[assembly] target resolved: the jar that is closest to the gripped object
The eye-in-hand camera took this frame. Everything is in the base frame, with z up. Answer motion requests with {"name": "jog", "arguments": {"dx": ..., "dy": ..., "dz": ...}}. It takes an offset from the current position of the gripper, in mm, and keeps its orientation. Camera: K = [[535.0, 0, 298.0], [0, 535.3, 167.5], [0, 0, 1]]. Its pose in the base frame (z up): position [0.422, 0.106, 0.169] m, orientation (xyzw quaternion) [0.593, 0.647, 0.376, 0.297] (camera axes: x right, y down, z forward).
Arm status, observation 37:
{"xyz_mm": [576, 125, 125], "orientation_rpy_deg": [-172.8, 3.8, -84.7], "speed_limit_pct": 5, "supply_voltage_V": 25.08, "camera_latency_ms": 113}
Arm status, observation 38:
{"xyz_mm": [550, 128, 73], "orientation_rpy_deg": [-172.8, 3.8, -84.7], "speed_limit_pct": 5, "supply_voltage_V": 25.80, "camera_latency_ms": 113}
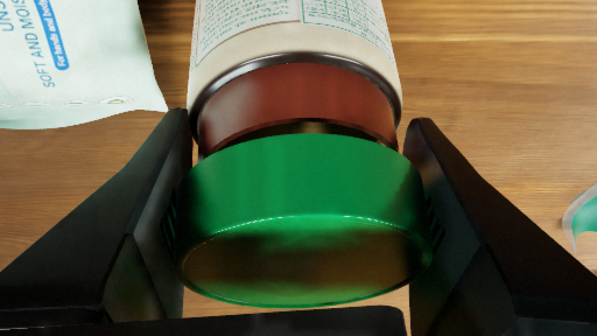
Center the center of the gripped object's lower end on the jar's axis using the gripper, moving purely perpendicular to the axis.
{"name": "jog", "arguments": {"dx": 2, "dy": 1, "dz": 0}}
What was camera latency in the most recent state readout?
113 ms
